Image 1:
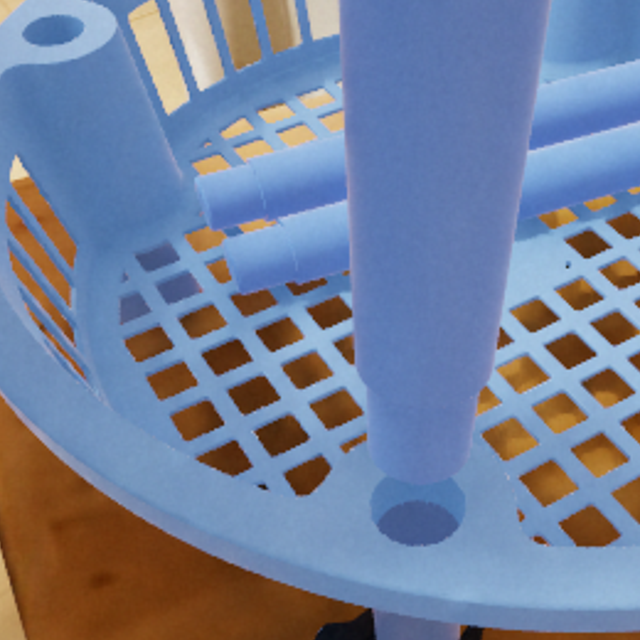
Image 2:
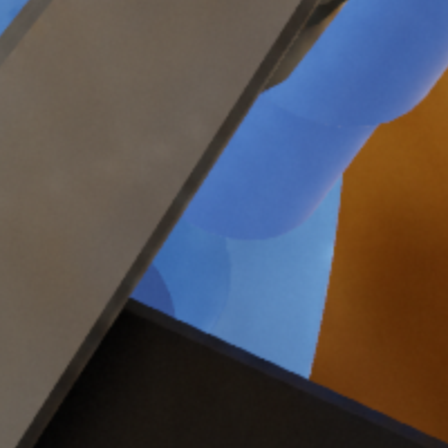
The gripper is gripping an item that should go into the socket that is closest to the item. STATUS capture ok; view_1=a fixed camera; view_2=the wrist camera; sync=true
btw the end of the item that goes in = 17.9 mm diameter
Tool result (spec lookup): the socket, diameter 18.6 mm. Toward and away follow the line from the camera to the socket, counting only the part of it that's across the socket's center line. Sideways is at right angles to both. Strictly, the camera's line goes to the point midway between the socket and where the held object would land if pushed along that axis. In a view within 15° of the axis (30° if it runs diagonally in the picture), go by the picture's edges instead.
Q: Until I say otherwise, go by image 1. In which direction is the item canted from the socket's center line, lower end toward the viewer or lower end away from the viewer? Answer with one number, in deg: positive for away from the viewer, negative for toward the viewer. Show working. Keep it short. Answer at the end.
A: If it were straight, the item would be seen about 39° from end-on
It's seen about 42° from end-on
Its rear end leans 42 - 39 = 3° away from the viewer, so its lower end points toward the viewer
Answer: -3
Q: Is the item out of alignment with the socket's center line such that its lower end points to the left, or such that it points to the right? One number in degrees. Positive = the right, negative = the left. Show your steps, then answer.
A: Lower end at (419, 447)
50 mm back along its center line: (435, 164)
If it were straight, that would be at (420, 177)
The difference has a component of 14.7 px to the right
At about 8.51 px/mm, that's 14.7 / 8.51 = 1.7 mm
Its rear end leans asin(1.7 / 50) = 2° that way, so its lower end points to the left
Answer: -2
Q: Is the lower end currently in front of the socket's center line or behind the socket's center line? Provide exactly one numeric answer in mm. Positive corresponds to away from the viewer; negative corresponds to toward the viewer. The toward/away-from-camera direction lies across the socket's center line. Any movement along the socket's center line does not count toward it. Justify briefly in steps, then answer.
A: Image 1: lower end at (419, 447), socket at (417, 504)
Image 2: lower end at (225, 148), socket at (134, 254)
Let g be the gap along the axis, d the offset away from image 1's camera, and s the offset to the right in image 1
s ≈ 0.2 mm
In image 1 it looks 10.0 mm out along the axis: 0.56 g + 0.83 d = 10.0
In image 2 it looks 11.1 mm out along the axis: 0.58 g - 0.44 d + 0.69 s = 11.1
Solving: g = 18.5 mm, d = -0.5 mm
Answer: -0.5
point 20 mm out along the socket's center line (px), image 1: (418, 439)
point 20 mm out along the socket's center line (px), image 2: (227, 140)
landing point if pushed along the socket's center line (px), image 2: (139, 253)
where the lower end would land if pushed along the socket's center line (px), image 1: (419, 507)
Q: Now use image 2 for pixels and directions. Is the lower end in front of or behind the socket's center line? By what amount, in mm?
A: 0.5 mm behind
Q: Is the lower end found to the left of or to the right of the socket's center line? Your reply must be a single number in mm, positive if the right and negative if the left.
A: 0.3
